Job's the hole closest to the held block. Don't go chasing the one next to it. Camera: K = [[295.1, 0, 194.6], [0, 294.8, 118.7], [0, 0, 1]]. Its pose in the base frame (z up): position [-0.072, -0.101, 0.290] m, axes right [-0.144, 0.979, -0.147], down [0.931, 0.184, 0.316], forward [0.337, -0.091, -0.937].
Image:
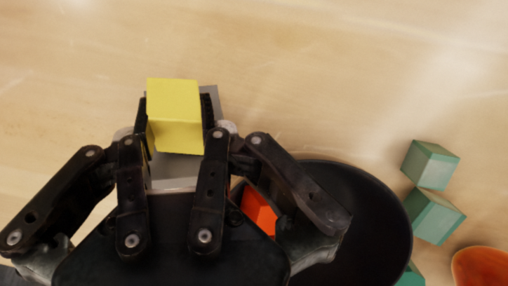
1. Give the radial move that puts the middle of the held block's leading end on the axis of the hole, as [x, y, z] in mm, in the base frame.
[-2.4, -0.9, -2.3]
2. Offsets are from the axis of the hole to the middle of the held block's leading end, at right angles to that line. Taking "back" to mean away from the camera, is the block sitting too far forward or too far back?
too far forward
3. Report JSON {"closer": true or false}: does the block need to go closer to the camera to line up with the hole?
{"closer": false}
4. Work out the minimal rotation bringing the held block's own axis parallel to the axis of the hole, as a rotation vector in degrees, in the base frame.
[-3, 10, -3]
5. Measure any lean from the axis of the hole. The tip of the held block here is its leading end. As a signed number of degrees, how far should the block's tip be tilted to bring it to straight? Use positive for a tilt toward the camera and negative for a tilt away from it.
-10.9°
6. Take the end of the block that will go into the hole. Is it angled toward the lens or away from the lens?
Toward the lens
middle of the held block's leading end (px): (179, 133)
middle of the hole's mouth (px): (179, 131)
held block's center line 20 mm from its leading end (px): (176, 117)
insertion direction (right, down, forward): [0.01, 0.41, 0.91]
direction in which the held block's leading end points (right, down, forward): [0.05, 0.57, 0.82]
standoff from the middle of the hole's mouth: 4.2 mm
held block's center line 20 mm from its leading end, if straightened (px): (177, 122)
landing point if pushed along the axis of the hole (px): (179, 135)
